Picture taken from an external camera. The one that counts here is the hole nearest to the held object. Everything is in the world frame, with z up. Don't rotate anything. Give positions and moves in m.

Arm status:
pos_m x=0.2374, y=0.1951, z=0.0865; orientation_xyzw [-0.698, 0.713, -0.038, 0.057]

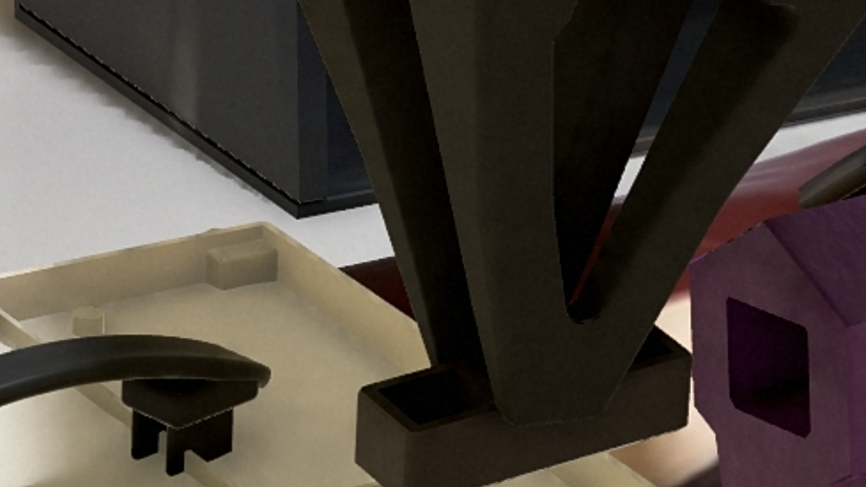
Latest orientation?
[-0.698, 0.713, -0.038, 0.057]
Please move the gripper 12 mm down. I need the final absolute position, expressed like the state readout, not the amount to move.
x=0.2374, y=0.1951, z=0.0745
